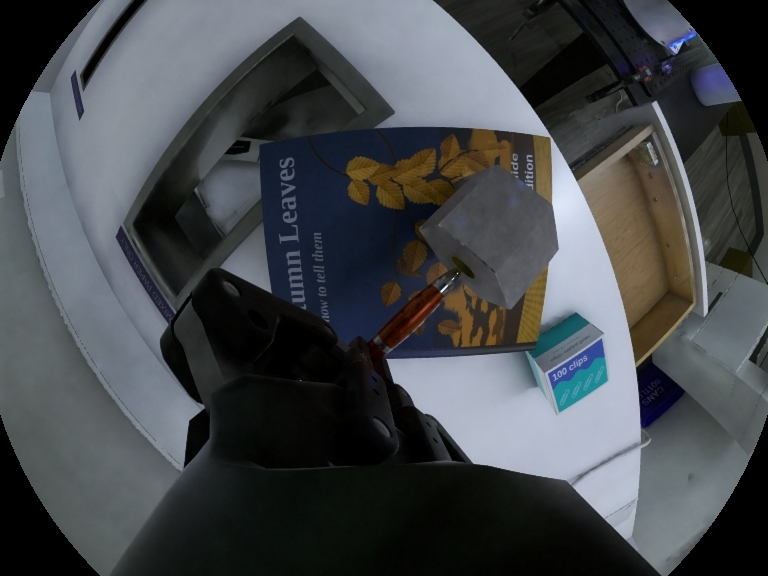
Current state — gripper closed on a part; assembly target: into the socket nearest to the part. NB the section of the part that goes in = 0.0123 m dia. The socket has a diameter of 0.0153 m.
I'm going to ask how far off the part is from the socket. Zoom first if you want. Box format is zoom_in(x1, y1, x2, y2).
zoom_in(380, 240, 490, 350)
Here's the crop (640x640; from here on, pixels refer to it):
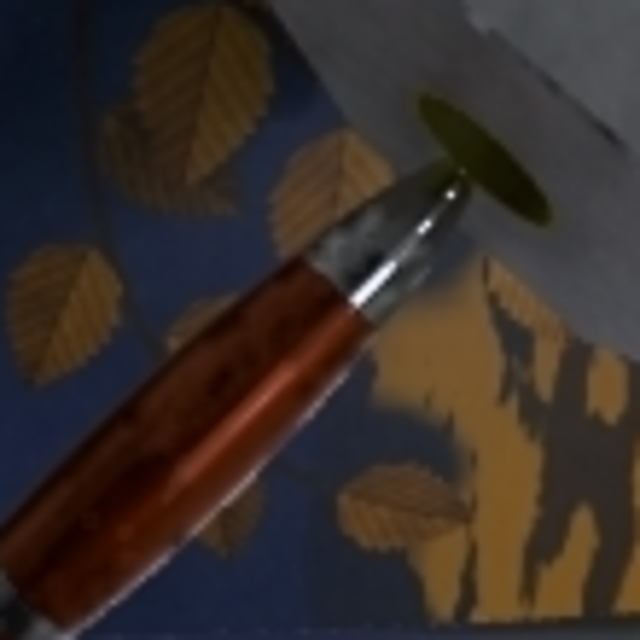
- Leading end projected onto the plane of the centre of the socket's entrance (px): [466, 165]
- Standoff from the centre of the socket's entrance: 0.6 mm
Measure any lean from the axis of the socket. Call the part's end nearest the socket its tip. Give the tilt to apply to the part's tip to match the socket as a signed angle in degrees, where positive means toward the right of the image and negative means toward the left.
-2.0°
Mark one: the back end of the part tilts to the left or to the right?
left
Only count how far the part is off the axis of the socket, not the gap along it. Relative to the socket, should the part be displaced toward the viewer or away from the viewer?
Toward the viewer
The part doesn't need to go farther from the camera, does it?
No, it doesn't.
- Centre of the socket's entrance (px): [483, 160]
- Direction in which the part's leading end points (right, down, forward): [0.70, -0.70, -0.14]
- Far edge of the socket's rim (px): [469, 176]
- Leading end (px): [461, 170]
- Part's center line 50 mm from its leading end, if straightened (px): [59, 582]
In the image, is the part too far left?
Yes
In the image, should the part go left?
No
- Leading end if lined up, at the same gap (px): [479, 165]
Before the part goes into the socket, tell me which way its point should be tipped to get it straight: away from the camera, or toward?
Away
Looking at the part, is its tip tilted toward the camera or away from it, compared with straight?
toward
